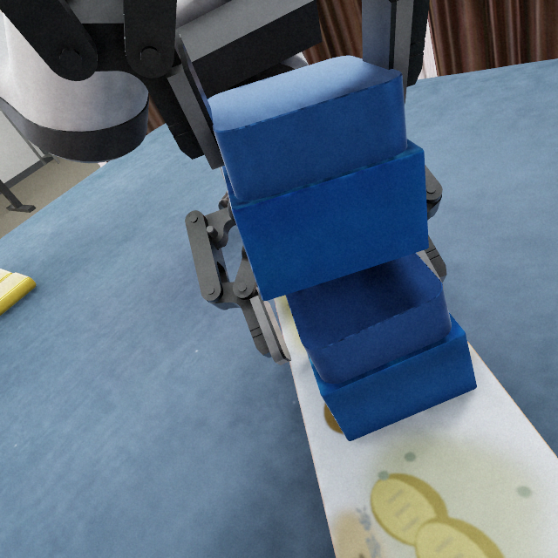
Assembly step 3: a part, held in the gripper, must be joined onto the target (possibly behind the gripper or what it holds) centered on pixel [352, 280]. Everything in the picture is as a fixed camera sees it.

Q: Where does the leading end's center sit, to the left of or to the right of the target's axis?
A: left

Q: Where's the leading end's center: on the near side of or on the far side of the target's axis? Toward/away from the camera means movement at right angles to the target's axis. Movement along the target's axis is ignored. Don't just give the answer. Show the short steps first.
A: Leading end at (323, 234), target at (352, 280)
Gap along the axis ≈ 21.2 mm
Pushed straight on, it lands at (338, 271)
Its miss has a component of 13.3 px to the far side
Scale that way ≈ 1.41 px/mm
Offset = 13.3 / 1.41 = 9.4 mm
=> far side

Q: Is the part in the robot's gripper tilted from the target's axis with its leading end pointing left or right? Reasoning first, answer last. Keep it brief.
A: Leading end at (323, 234)
50 mm back along its center line: (297, 115)
If it were straight, that would be at (277, 124)
The difference has a component of 21.9 px right
At about 2.86 px/mm, that's 21.9 / 2.86 = 7.7 mm
Its rear end leans asin(7.7 / 50) = 9° that way, so its leading end points left
=> left

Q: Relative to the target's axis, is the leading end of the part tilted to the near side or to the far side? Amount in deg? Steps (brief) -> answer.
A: If it were straight, the part would be seen about 58° from end-on
It's seen about 60° from end-on
Its rear end leans 60 - 58 = 2° to the far side, so its leading end points to the near side
=> near side, 2 deg

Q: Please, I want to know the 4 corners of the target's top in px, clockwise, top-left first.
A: (277, 272), (388, 221), (452, 291), (305, 356)

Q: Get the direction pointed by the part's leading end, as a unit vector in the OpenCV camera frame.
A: [0.24, 0.79, 0.57]

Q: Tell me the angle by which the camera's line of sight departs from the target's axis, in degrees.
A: 51 deg

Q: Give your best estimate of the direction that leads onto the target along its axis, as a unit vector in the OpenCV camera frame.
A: [0.38, 0.72, 0.57]

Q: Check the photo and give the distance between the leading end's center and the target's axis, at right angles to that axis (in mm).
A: 10.3 mm
